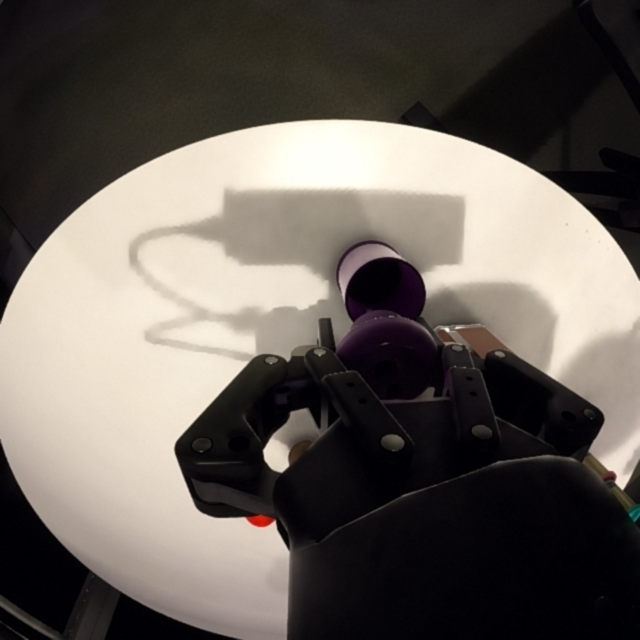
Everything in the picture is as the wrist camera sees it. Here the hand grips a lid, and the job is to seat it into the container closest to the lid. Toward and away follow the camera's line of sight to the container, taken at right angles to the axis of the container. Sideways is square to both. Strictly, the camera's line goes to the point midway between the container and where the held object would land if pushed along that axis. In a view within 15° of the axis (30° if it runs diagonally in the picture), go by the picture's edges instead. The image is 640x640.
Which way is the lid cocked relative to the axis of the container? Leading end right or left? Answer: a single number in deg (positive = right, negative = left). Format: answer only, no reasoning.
6
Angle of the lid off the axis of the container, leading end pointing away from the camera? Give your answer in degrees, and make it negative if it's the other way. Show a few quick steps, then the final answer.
Leading end at [378, 335]
30 mm back along its center line: [389, 379]
If it were straight, that would be at [391, 366]
The difference has a component of 12.1 px away from the camera
At about 2.09 px/mm, that's 12.1 / 2.09 = 5.8 mm
Its back end leans asin(5.8 / 30) = 11° that way, so its leading end points towards the camera
So: -11
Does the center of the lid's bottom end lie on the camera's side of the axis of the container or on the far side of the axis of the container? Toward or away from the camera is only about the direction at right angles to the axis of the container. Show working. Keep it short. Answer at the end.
Leading end at [378, 335], container at [386, 298]
Gap along the axis ≈ 16.1 mm
Pushed straight in, it lands at [373, 323]
Its miss has a component of 15.7 px away from the camera
Scale that way ≈ 1.8 px/mm
Offset = 15.7 / 1.8 = 8.7 mm
So: far side
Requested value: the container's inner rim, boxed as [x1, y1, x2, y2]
[348, 260, 423, 333]
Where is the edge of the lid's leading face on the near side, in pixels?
[365, 313]
